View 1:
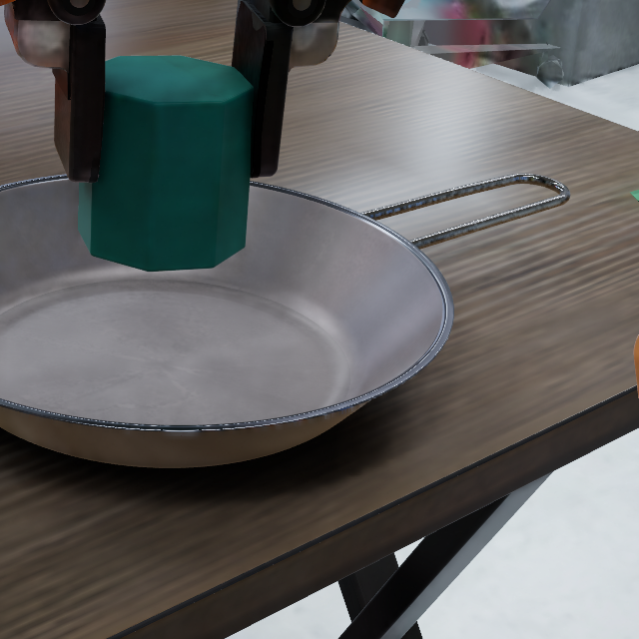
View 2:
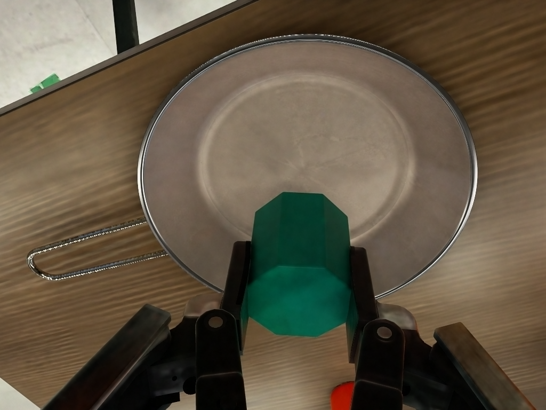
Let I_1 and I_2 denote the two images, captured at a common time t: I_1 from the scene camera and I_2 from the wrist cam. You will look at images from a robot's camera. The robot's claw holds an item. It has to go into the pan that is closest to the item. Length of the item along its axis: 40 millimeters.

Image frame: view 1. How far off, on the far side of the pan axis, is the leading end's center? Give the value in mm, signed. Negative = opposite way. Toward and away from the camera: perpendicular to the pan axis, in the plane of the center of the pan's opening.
8.8
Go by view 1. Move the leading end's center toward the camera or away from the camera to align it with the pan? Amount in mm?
toward, 8.8 mm
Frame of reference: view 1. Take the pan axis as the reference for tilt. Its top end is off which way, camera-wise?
Away from the camera.
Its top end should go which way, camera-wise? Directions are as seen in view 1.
Toward the camera.
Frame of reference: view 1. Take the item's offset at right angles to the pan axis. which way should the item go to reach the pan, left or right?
right
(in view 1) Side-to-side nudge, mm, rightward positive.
1.2 mm
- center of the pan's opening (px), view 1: (164, 280)
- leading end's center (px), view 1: (161, 240)
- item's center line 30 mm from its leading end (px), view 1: (166, 119)
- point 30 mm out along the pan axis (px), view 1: (169, 160)
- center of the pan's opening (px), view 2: (304, 201)
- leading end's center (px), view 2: (300, 227)
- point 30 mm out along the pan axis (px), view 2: (304, 251)
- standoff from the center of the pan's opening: 6.3 mm
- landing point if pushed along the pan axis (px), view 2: (300, 218)
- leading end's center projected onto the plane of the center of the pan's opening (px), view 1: (160, 264)
